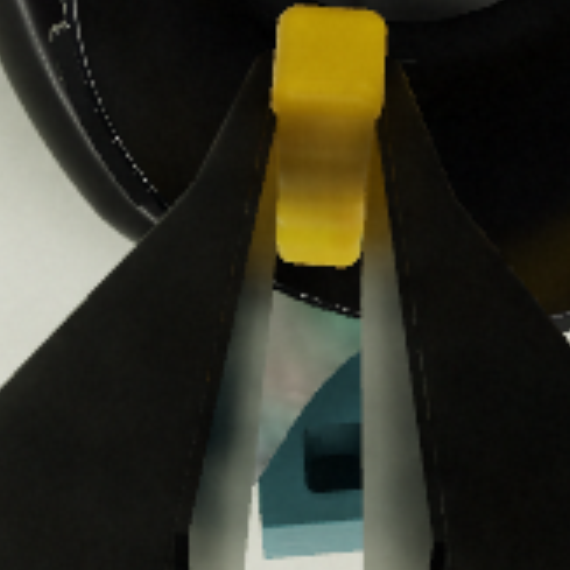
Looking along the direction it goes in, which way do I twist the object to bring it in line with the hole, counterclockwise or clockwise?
Twist it 8° counterclockwise.
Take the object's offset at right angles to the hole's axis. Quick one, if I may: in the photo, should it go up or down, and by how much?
Down, 12 mm
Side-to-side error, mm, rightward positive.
-6 mm
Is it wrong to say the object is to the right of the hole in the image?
Yes
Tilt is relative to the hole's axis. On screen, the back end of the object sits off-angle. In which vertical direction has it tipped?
Down
